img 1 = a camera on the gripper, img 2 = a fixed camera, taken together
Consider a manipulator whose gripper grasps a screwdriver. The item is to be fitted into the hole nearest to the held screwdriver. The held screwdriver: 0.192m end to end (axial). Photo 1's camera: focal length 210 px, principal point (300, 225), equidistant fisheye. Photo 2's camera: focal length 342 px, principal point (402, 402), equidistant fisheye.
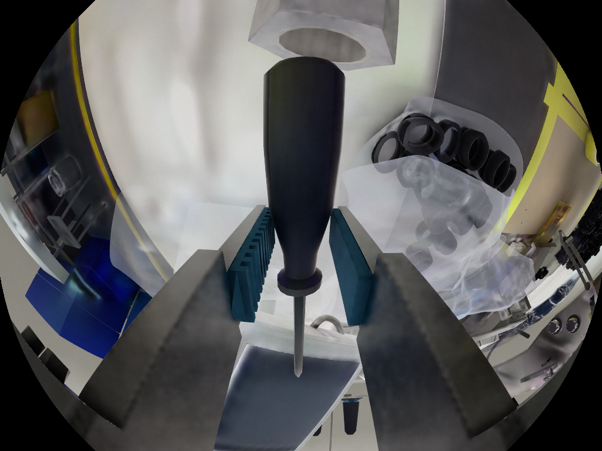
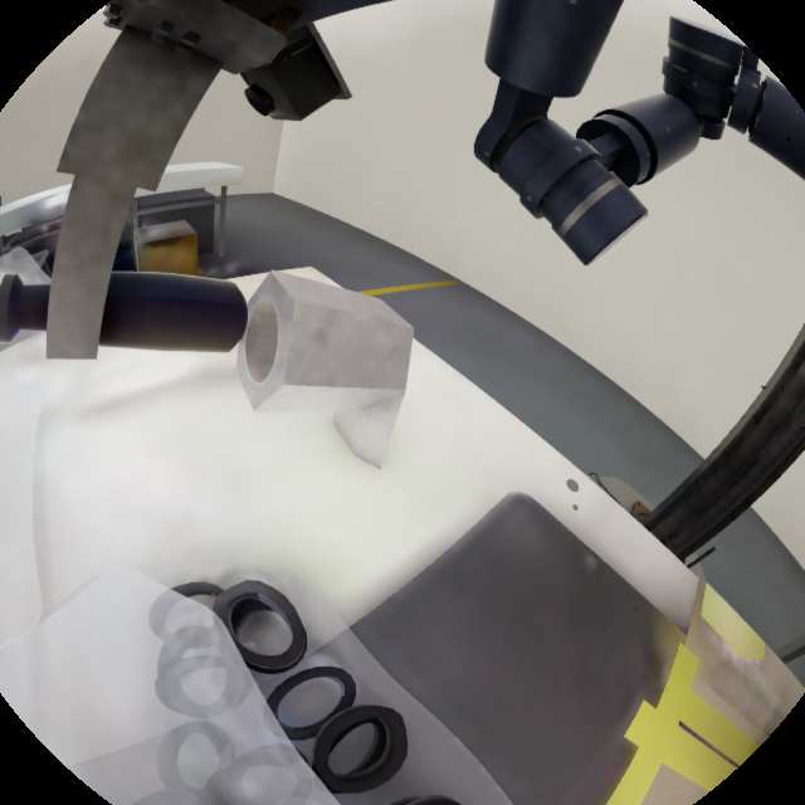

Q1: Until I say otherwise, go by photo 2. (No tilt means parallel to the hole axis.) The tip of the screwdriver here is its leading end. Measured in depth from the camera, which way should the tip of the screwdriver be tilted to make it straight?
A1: Toward the camera
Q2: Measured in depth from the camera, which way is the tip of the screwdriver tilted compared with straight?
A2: Away from the camera
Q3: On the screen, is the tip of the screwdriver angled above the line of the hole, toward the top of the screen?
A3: Yes
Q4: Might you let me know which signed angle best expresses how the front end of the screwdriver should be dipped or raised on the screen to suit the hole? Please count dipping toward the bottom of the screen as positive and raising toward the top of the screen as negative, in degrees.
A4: +2°
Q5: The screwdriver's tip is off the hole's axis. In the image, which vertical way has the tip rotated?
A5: Up
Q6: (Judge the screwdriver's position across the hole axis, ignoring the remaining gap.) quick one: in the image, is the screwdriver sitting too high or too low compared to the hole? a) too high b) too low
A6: a
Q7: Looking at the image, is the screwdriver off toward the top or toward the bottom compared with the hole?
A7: It's off toward the top of the image.
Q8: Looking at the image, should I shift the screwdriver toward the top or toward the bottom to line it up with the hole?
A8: Shift it toward the bottom of the image.
